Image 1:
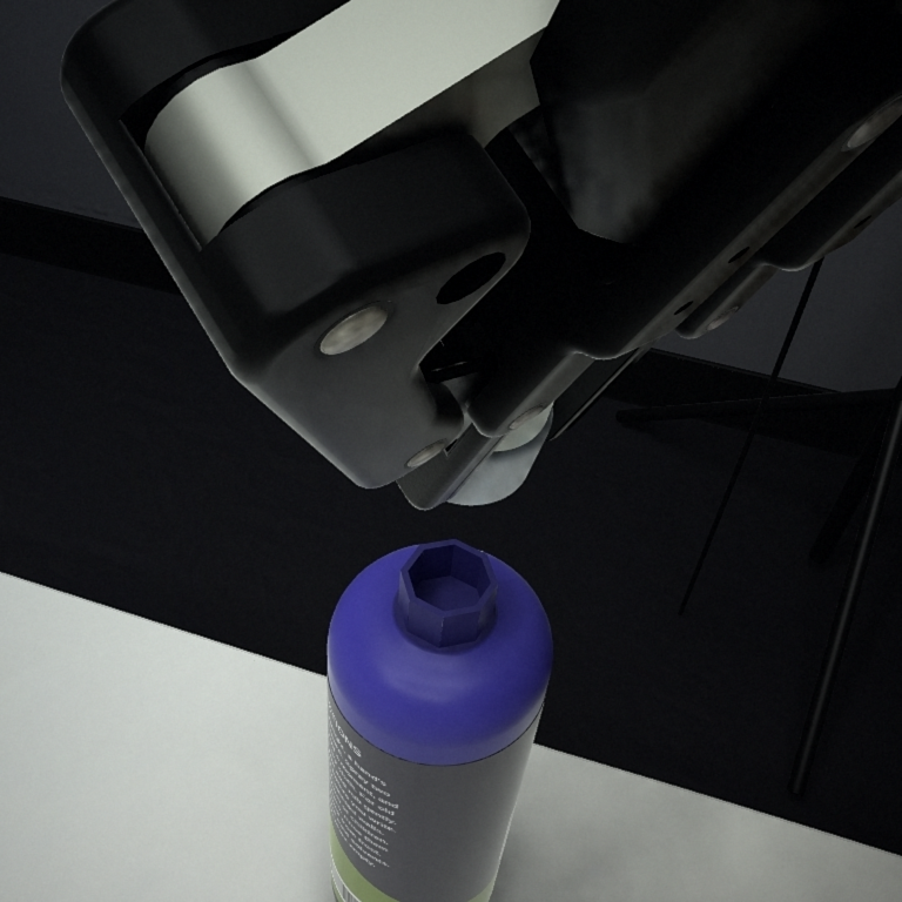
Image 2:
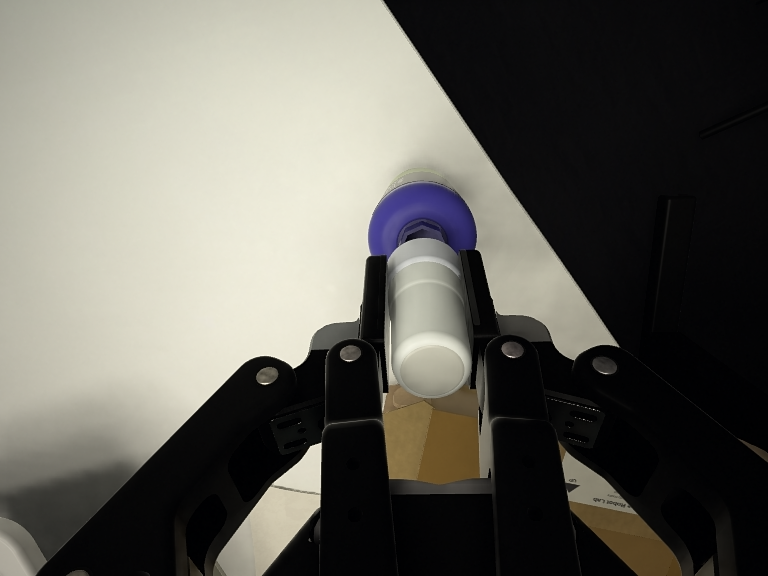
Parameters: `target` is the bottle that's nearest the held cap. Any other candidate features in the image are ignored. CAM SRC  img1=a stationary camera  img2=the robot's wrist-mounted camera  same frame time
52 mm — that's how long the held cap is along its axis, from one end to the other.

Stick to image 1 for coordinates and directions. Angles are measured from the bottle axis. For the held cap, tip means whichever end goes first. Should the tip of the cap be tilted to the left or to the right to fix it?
The tip should be tilted to the right.
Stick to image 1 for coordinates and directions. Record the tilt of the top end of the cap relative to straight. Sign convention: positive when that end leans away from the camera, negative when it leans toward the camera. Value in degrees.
-8°
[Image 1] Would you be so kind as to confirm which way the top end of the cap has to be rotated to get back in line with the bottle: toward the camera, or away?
Away
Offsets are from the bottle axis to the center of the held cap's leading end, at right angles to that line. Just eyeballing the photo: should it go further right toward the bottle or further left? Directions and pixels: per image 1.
It should go further right.
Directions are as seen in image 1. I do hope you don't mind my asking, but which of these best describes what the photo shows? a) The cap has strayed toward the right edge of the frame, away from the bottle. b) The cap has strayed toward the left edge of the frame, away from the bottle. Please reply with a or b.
b
